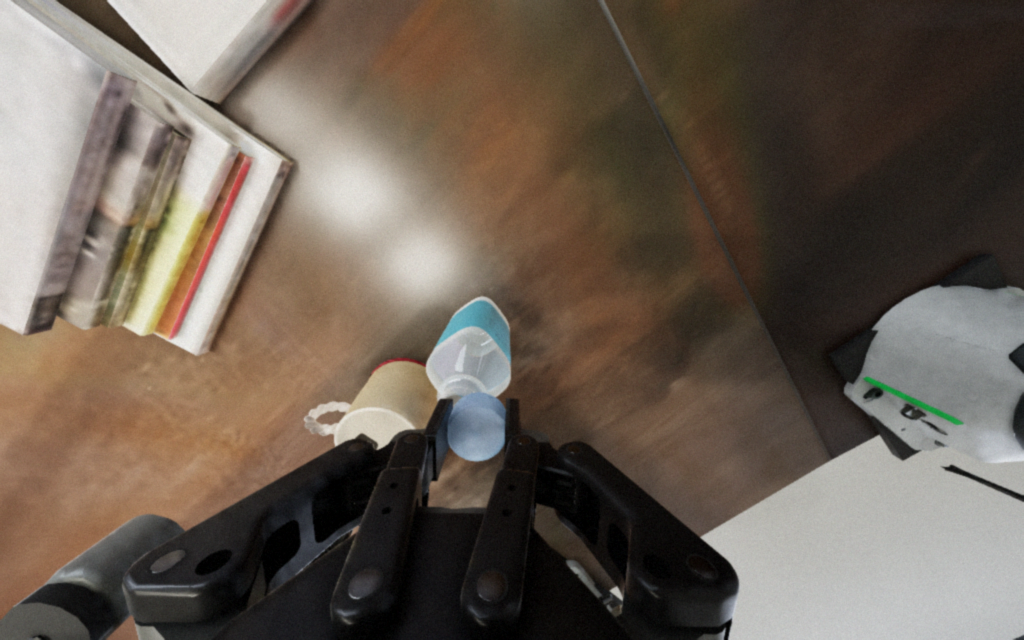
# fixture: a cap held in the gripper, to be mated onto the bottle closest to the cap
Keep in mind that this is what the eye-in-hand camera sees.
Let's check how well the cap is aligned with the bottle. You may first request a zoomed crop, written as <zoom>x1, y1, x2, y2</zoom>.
<zoom>390, 320, 550, 480</zoom>
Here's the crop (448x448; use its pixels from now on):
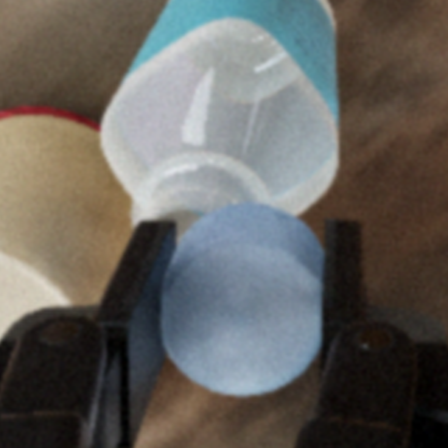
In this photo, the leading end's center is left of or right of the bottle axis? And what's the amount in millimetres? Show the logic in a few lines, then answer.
Leading end at (249, 278), bottle at (192, 260)
Gap along the axis ≈ 11.3 mm
Pushed straight on, it lands at (254, 244)
Its miss has a component of 58.4 px right
Scale that way ≈ 4.85 px/mm
Offset = 58.4 / 4.85 = 12.0 mm
Answer: right, 12.0 mm
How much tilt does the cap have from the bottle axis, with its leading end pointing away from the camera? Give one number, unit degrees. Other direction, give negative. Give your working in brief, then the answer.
If it were straight, the cap would be seen about 37° from end-on
It's seen about 25° from end-on
Its tail end leans 37 - 25 = 12° closer to the camera, so its leading end points farther from the camera
Answer: +12
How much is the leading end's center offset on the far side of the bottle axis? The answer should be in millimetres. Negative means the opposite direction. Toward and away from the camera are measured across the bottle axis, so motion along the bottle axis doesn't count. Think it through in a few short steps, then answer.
Leading end at (249, 278), bottle at (192, 260)
Gap along the axis ≈ 11.3 mm
Pushed straight on, it lands at (254, 244)
Its miss has a component of 27.0 px closer to the camera
Scale that way ≈ 4.12 px/mm
Offset = 27.0 / 4.12 = 6.6 mm
Answer: -6.6
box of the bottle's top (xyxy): [127, 204, 256, 314]
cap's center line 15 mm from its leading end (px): (242, 315)
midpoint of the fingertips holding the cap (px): (250, 267)
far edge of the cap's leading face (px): (234, 353)
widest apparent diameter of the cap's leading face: 160 px
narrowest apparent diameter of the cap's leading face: 152 px
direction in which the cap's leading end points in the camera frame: [-0.02, -0.11, 0.99]
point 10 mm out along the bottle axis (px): (184, 291)
